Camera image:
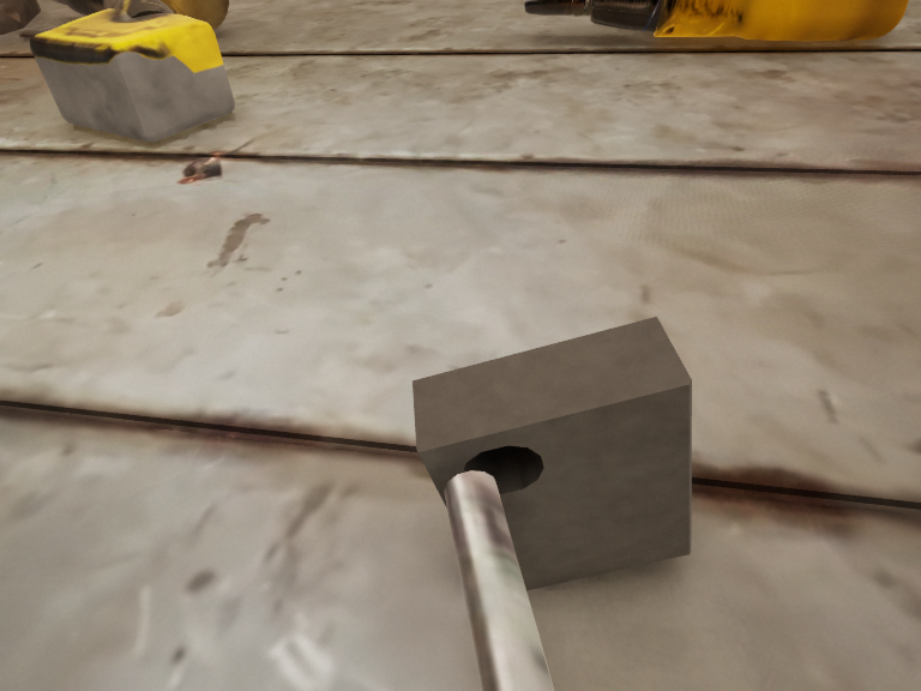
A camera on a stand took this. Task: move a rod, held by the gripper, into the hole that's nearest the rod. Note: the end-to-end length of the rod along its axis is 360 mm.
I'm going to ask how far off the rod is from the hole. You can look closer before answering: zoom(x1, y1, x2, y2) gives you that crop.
zoom(310, 380, 570, 640)
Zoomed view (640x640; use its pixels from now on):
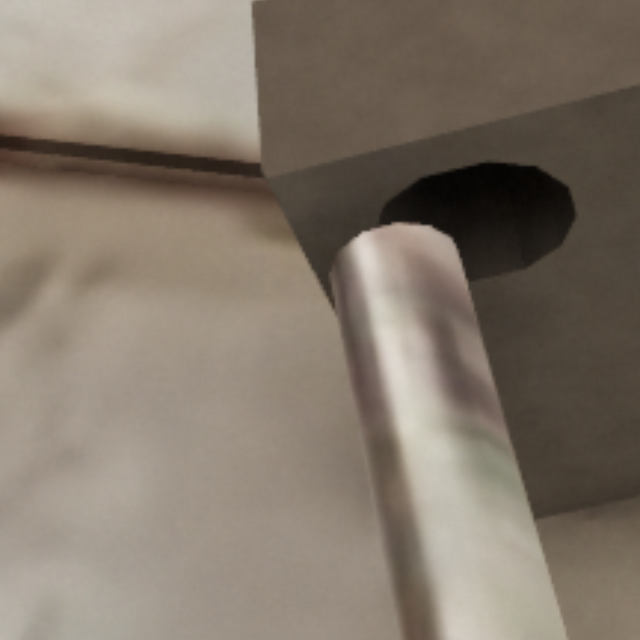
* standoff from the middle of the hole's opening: 5.3 mm
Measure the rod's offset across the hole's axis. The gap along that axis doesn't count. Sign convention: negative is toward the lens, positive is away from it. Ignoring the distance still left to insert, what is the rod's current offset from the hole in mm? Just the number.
-4.2
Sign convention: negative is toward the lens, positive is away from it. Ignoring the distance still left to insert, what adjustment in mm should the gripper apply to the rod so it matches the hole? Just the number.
4.2
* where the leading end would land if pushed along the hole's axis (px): x=387, y=205
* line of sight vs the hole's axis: 54 deg
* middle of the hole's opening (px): x=475, y=225
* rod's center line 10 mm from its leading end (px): x=413, y=385
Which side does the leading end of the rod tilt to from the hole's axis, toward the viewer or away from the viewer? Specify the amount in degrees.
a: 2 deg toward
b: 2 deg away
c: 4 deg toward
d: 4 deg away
d
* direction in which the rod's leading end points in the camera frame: [-0.10, -0.61, 0.79]
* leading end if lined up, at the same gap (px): x=486, y=284
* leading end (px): x=395, y=265
